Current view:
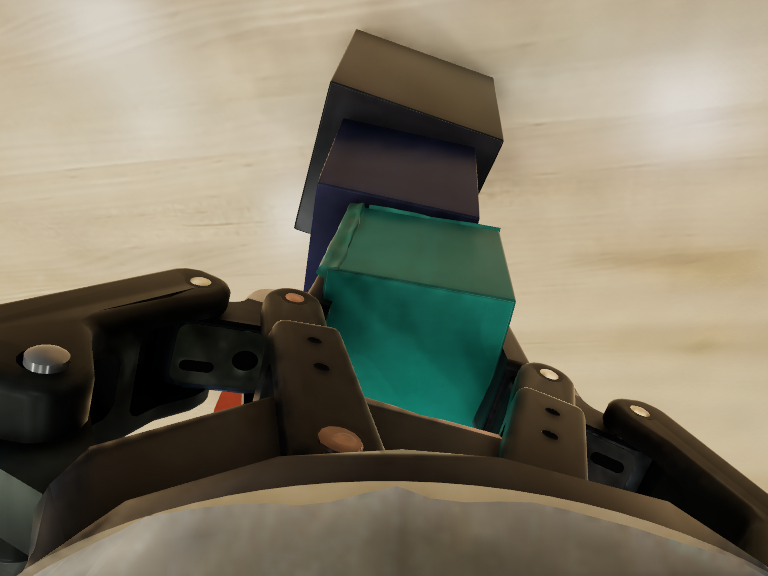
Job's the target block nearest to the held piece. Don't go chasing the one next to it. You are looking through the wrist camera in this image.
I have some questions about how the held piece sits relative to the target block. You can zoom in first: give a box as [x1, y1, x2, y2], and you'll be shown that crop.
[230, 20, 680, 470]
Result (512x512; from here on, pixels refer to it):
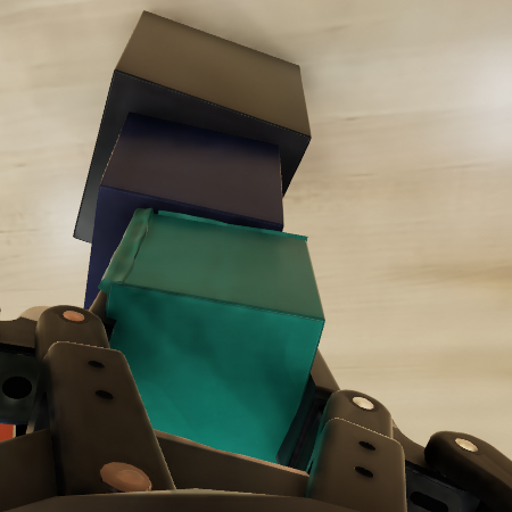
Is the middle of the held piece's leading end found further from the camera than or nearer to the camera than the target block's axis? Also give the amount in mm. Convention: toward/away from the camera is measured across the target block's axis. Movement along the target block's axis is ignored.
0 mm
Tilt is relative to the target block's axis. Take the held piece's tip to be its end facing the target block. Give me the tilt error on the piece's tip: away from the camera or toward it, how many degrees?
Away from the camera, 12°
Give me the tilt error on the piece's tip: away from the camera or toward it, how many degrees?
Away from the camera, 12°
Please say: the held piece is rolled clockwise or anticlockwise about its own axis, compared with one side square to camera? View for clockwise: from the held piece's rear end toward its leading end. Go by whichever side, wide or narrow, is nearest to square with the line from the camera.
Clockwise
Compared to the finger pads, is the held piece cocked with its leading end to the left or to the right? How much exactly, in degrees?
0°
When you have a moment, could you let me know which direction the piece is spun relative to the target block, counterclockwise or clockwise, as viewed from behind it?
Counterclockwise
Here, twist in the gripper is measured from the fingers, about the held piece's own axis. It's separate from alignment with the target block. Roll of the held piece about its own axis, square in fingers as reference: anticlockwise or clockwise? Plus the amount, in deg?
7° anticlockwise
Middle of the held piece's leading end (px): (207, 296)
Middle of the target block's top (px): (174, 279)
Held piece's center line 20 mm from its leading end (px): (203, 331)
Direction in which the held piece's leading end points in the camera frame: [0.09, -0.45, 0.89]
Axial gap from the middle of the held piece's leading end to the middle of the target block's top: 5 mm
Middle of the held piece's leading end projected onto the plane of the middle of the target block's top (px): (208, 284)
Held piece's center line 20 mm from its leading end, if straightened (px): (202, 344)
